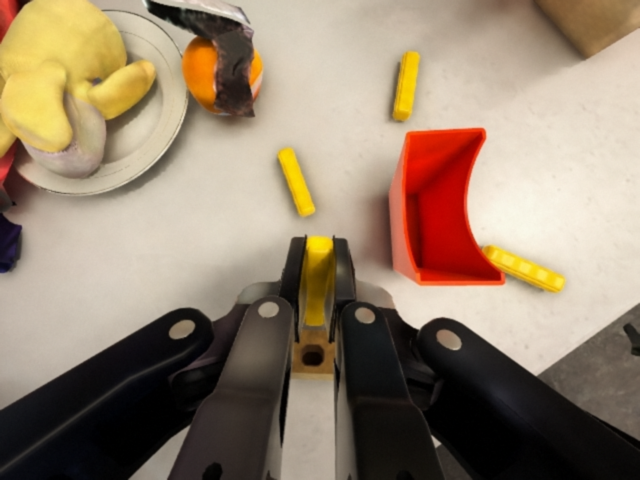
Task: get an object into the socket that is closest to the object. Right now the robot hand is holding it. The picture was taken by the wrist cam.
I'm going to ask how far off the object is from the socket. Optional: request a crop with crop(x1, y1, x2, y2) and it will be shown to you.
crop(240, 230, 420, 410)
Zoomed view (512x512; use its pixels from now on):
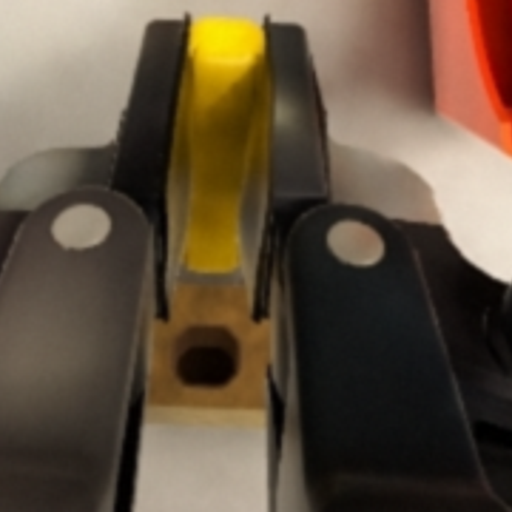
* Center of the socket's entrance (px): (206, 355)
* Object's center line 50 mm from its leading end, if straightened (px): (221, 98)
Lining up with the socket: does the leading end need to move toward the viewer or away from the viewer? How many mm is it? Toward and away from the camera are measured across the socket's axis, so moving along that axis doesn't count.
Toward, 9.9 mm
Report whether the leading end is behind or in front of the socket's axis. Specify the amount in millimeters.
Behind, 9.9 mm
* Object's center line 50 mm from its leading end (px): (224, 49)
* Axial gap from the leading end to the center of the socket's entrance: 29.8 mm
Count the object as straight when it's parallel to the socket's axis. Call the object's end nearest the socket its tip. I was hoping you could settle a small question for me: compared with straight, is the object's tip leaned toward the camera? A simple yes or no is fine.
Yes
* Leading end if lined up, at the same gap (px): (209, 306)
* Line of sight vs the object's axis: 34°
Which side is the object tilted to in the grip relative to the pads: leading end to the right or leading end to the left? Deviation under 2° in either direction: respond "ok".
ok
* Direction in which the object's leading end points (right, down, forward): [-0.05, 0.80, 0.60]
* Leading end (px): (211, 253)
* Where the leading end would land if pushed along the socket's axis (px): (208, 307)
